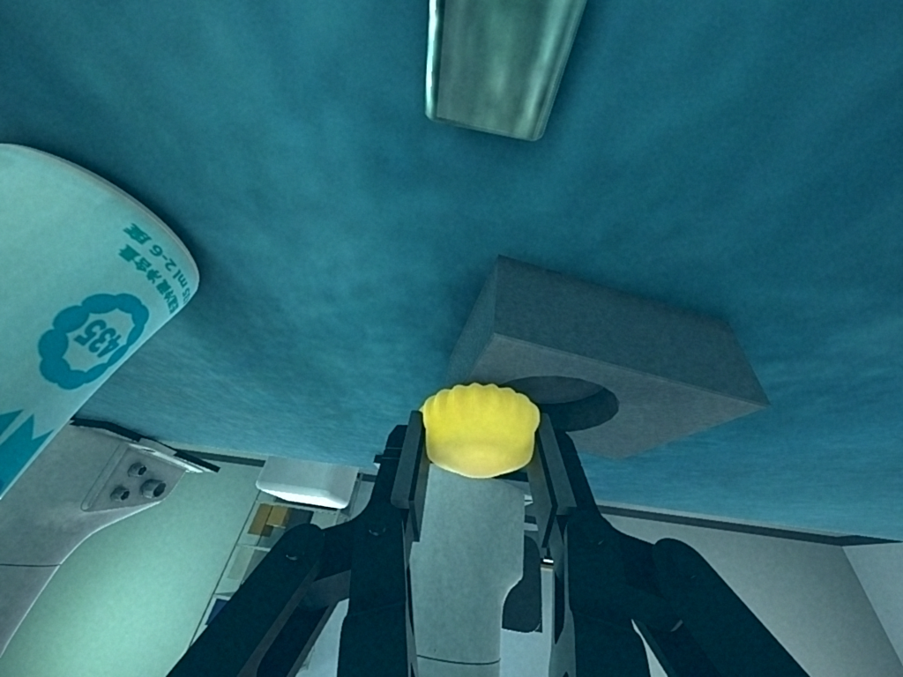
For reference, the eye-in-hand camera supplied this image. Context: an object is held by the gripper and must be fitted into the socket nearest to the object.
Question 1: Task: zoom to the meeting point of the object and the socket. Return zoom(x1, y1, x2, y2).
zoom(320, 230, 750, 660)
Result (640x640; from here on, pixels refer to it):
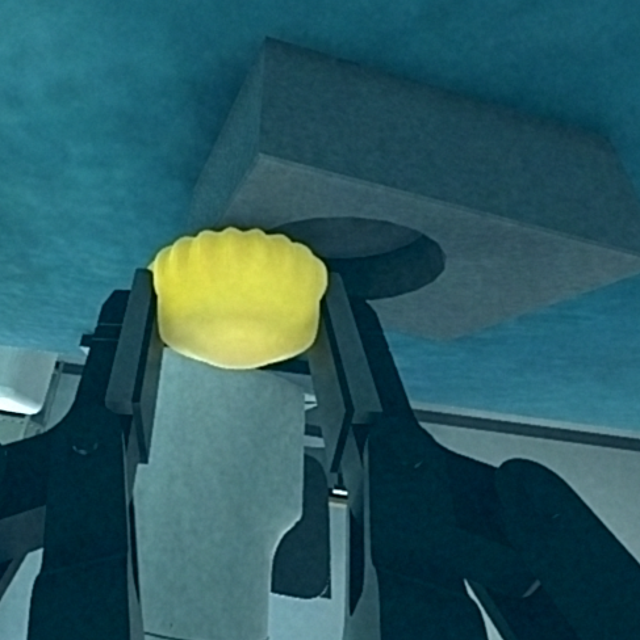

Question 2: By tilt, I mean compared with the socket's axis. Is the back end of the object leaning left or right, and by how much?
Right, 5.5°

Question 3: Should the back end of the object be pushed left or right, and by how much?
Left, 5.5°

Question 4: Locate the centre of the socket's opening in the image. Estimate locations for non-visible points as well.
(338, 265)

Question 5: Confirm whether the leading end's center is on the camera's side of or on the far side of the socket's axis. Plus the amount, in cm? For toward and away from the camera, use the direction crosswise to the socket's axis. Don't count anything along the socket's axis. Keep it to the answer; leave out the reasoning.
far side, 0.15 cm

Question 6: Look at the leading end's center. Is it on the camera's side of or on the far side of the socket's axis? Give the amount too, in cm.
far side, 0.15 cm

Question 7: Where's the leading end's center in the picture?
(235, 271)

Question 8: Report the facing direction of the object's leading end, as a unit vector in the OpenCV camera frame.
[0.05, -0.74, 0.67]

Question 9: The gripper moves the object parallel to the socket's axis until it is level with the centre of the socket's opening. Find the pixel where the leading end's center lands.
(236, 262)

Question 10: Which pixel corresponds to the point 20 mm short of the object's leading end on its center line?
(236, 347)

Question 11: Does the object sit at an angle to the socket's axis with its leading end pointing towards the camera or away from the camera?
away

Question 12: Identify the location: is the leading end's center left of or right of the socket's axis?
left

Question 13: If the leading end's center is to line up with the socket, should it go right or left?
right
